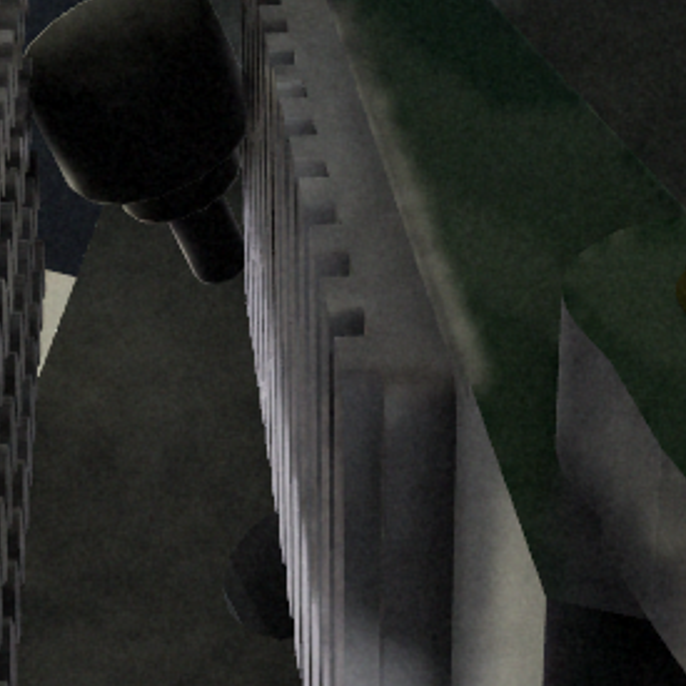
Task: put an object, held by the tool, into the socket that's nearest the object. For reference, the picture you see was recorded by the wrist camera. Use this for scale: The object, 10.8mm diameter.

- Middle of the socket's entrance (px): (316, 561)
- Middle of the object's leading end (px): (224, 267)
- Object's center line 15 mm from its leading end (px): (118, 51)
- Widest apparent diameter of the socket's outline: 198 px
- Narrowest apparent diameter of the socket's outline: 135 px
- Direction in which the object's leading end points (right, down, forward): [0.39, 0.76, 0.53]
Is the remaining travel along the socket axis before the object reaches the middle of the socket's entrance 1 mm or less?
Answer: No
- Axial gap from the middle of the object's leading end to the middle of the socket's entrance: 0.0197 m
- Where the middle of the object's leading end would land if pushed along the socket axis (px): (343, 512)
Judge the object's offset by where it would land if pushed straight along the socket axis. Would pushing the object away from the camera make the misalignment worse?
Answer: Yes
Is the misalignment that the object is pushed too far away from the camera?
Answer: Yes
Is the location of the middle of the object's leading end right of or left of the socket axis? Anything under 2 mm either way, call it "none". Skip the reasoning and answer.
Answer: Right
